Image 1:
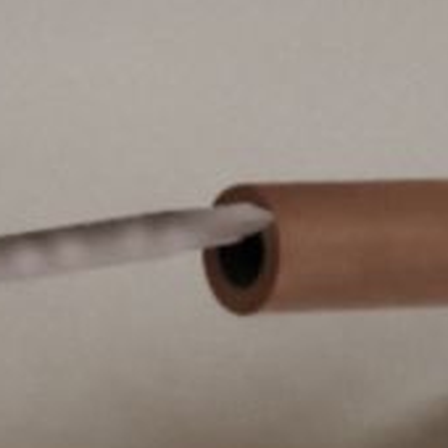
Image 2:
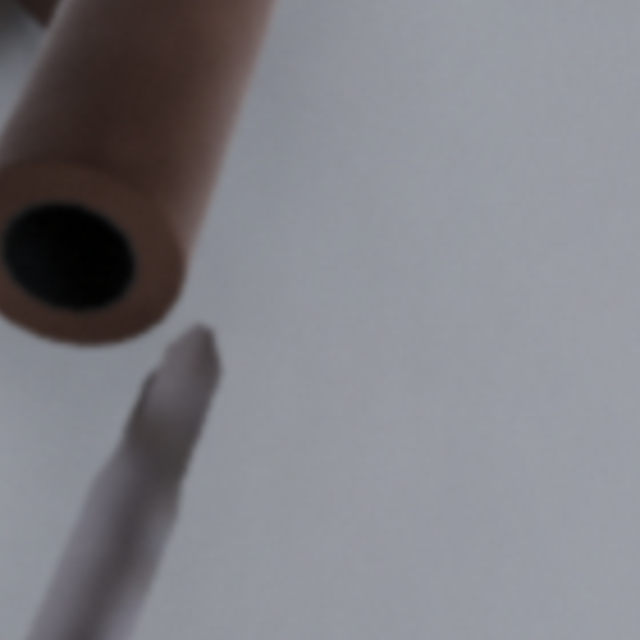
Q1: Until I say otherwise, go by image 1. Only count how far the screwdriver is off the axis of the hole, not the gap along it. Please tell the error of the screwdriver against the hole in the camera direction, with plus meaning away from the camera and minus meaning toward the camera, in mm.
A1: -8 mm
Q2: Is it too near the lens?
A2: Yes
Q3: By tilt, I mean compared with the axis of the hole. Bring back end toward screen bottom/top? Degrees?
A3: Toward screen top, 6.1°
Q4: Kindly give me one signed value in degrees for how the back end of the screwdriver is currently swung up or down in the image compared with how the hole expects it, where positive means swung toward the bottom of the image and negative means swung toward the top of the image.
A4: +6.1°
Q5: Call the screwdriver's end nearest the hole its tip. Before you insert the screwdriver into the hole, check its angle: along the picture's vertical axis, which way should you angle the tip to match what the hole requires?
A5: Down
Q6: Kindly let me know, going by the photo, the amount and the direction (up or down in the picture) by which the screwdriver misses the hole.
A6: Up, 3 mm
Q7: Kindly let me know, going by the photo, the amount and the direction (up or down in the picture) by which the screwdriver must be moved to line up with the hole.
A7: Down, 3 mm
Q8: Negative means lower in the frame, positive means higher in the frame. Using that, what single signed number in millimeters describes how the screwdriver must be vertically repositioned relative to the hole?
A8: -3 mm
